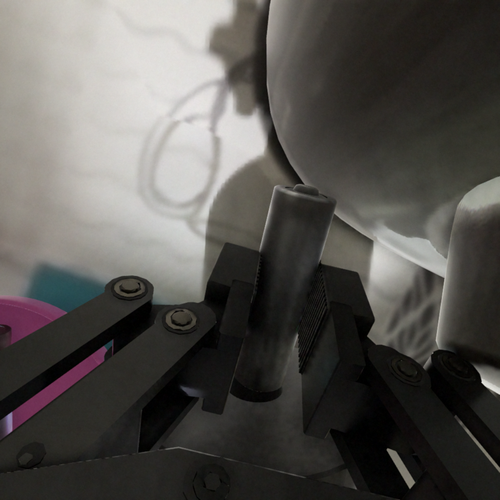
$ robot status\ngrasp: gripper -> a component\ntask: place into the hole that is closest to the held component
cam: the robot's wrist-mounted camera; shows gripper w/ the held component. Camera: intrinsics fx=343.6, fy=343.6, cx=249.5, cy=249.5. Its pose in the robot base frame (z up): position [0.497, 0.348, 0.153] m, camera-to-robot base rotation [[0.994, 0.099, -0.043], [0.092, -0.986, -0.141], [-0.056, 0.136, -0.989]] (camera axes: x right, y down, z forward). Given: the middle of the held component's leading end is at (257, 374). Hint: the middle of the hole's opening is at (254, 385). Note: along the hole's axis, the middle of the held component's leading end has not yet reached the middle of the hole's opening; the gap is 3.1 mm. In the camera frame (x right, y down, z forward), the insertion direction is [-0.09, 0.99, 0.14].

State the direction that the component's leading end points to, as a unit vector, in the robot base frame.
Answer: [-0.13, -0.98, -0.16]

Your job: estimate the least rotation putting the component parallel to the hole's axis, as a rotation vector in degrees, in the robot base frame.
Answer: [-9, 0, 8]

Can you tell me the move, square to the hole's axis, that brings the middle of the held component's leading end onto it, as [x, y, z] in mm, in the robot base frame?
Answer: [-0.6, 0.0, 0.1]

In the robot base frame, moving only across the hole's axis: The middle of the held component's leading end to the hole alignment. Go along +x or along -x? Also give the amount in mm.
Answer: -x, 1 mm

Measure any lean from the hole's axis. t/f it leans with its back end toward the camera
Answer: true

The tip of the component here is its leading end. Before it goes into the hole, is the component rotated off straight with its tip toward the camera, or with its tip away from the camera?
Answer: It's rotated with its tip away from the camera.

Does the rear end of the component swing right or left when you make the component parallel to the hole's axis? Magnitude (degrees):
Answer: Left, 8°

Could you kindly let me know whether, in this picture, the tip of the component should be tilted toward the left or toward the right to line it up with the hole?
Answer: The tip should be tilted toward the right.

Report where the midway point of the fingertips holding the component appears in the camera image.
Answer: (281, 275)

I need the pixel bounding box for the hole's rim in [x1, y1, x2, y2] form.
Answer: [225, 371, 282, 402]

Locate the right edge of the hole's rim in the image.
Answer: (282, 389)

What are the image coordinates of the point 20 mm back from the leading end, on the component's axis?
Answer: (276, 304)

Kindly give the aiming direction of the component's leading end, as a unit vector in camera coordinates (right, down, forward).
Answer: [-0.21, 0.93, 0.30]

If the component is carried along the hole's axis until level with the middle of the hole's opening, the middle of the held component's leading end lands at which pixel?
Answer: (256, 385)
